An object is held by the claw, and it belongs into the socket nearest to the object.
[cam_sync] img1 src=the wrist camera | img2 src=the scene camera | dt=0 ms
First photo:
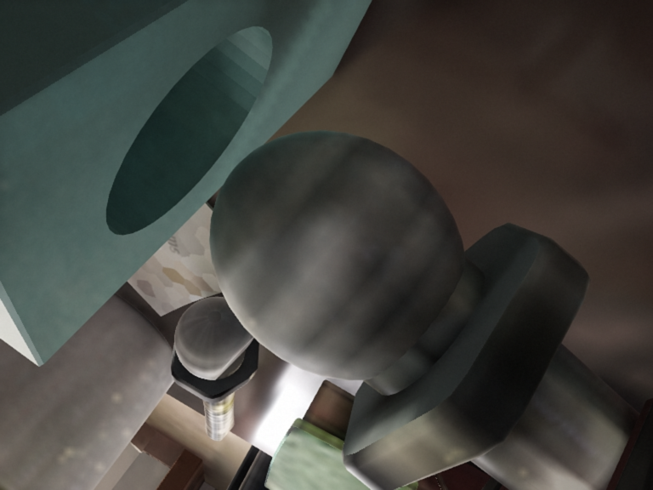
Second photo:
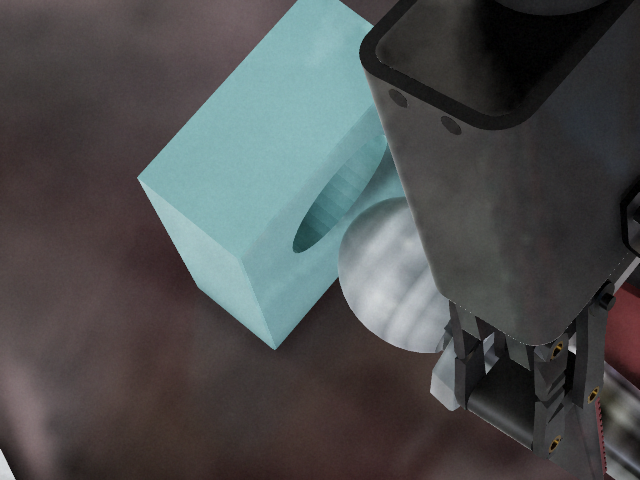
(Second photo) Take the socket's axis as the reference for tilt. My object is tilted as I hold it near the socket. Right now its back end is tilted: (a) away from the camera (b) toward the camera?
b
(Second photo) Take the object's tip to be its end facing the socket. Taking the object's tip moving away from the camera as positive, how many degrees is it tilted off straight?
2°
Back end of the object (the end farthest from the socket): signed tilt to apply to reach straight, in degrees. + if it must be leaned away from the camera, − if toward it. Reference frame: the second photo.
2°
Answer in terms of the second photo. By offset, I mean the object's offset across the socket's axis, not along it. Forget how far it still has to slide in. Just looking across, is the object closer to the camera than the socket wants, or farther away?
farther away
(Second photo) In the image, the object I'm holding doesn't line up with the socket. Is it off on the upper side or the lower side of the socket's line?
lower
